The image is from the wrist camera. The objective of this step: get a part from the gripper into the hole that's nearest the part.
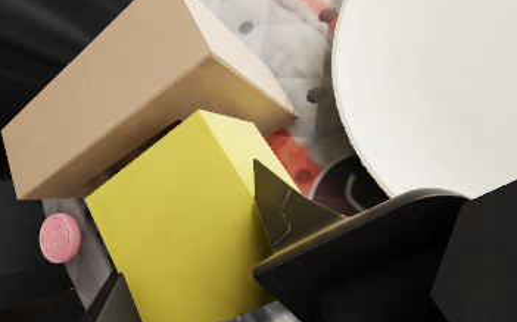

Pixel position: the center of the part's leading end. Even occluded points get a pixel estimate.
x=175, y=157

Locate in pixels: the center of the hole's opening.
x=162, y=161

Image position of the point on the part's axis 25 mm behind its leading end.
x=205, y=209

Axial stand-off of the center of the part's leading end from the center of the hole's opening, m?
0.008 m

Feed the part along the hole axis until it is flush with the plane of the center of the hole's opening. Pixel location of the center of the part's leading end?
x=168, y=141

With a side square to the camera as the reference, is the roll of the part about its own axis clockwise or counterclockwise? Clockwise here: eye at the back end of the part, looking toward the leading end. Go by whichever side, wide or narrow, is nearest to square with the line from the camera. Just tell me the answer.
counterclockwise

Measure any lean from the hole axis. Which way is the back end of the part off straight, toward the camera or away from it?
Away from the camera, by 3°.

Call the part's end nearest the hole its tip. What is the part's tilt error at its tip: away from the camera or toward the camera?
The tip is off by 3° toward the camera.

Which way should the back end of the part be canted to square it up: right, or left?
It should be canted left.

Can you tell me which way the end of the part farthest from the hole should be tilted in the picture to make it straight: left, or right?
Left

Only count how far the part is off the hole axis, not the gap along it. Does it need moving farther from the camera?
Yes.
